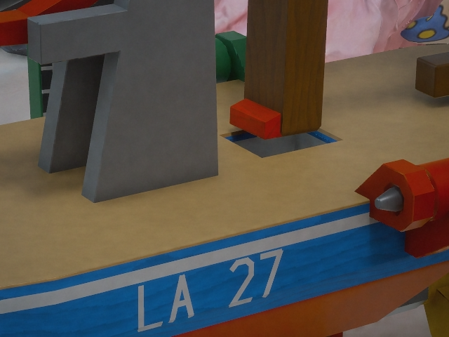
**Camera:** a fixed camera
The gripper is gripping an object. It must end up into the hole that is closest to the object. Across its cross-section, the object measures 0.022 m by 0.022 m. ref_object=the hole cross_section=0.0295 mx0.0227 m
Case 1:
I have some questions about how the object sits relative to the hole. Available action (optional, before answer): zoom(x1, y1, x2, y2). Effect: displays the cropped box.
zoom(180, 0, 410, 230)
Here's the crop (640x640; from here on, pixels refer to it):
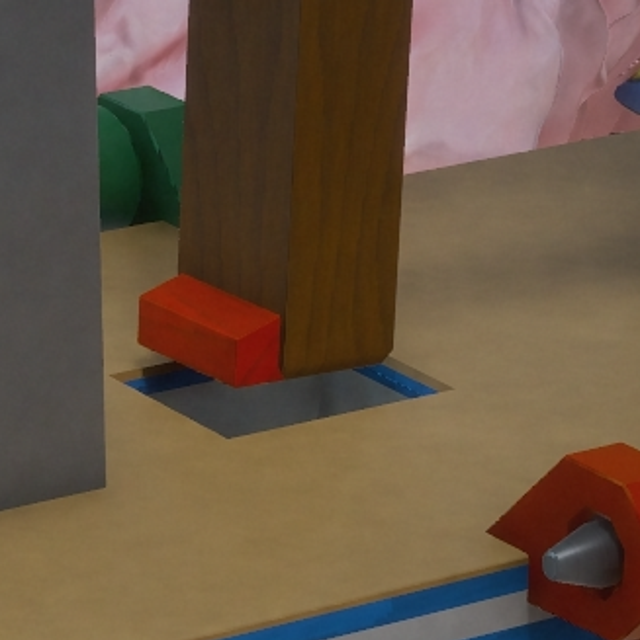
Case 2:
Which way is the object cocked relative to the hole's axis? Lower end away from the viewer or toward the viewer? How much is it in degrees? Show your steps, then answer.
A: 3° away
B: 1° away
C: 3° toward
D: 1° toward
If it were straight, the object would be seen about 70° from end-on
It's seen about 73° from end-on
Its rear end leans 73 - 70 = 3° away from the viewer, so its lower end points toward the viewer
Final answer: C
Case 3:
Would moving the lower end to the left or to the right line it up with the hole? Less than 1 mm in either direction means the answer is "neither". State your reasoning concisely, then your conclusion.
Lower end at x=261, y=354, hole at x=281, y=382
Gap along the axis ≈ 2.7 mm
Pushed straight in, it lands at x=260, y=375
Its miss has a component of 21.1 px to the left
Scale that way ≈ 8.58 px/mm
Offset = 21.1 / 8.58 = 2.5 mm
Final answer: Right
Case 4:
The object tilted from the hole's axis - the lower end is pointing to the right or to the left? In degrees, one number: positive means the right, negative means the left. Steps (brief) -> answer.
Lower end at x=261, y=354
30 mm back along its center line: x=273, y=104
If it were straight, that would be at x=267, y=108
The difference has a component of 5.7 px to the right
At about 8.73 px/mm, that's 5.7 / 8.73 = 0.7 mm
Its rear end leans asin(0.7 / 30) = 1° that way, so its lower end points to the left
Final answer: -1
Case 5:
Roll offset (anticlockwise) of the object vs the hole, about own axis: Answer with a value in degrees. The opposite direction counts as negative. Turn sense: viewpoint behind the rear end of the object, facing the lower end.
1
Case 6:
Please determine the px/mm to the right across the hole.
8.6
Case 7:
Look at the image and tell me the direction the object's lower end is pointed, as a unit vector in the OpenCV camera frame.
[-0.04, 0.95, 0.31]
